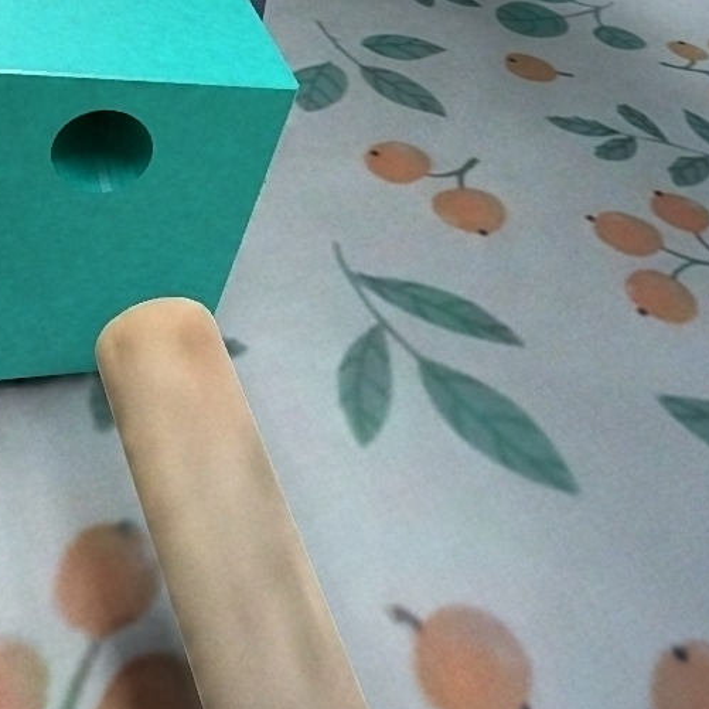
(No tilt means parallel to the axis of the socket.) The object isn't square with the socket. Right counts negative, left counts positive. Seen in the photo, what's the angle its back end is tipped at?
-5°

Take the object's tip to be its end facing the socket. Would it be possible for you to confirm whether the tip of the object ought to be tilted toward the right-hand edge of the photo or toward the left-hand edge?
It ought to be tilted toward the right-hand edge.

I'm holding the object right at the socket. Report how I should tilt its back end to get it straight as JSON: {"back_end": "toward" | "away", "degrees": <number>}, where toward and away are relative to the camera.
{"back_end": "toward", "degrees": 13}

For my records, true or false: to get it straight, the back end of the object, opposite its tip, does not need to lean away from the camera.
True

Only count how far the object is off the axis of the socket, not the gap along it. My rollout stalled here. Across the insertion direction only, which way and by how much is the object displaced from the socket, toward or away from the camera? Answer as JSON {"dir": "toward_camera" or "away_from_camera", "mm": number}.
{"dir": "toward_camera", "mm": 2.1}

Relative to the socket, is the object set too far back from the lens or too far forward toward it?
Too far forward toward the lens, 2.1 mm.
